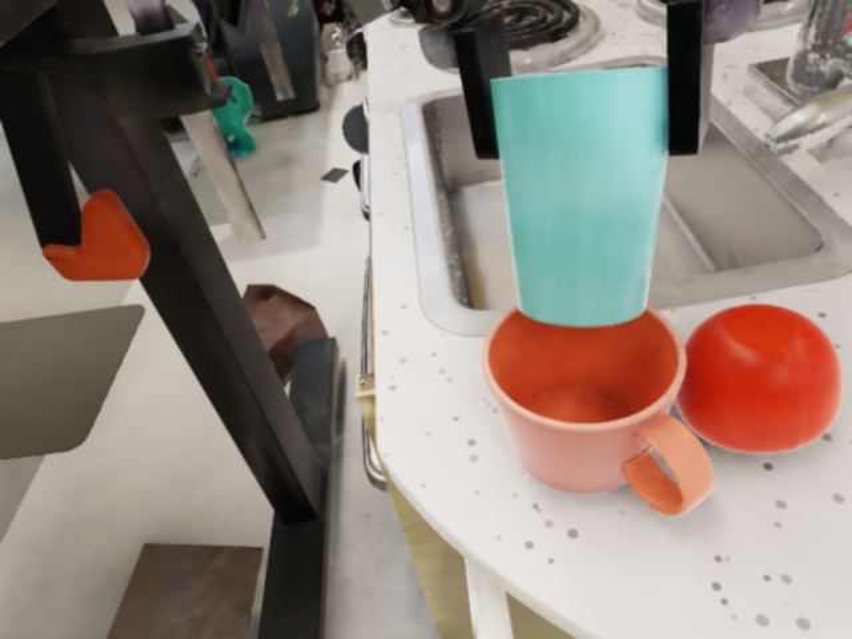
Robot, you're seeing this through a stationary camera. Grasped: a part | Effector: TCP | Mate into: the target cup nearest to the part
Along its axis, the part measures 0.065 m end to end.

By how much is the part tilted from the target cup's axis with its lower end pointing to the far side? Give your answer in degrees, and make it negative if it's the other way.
-23
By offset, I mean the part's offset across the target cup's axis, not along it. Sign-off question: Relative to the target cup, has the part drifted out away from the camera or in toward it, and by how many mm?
Out away from the camera, 11 mm
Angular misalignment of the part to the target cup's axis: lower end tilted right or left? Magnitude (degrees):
0°
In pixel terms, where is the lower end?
[580, 307]
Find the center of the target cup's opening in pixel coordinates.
[580, 350]
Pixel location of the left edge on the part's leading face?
[517, 307]
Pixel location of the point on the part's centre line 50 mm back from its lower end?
[582, 133]
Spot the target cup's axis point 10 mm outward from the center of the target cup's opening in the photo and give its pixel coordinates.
[580, 325]
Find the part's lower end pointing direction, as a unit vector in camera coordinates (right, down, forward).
[0.06, 0.94, 0.32]
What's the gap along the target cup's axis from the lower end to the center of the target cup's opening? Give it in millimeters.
7 mm
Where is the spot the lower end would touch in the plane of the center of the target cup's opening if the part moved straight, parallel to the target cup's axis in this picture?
[580, 325]
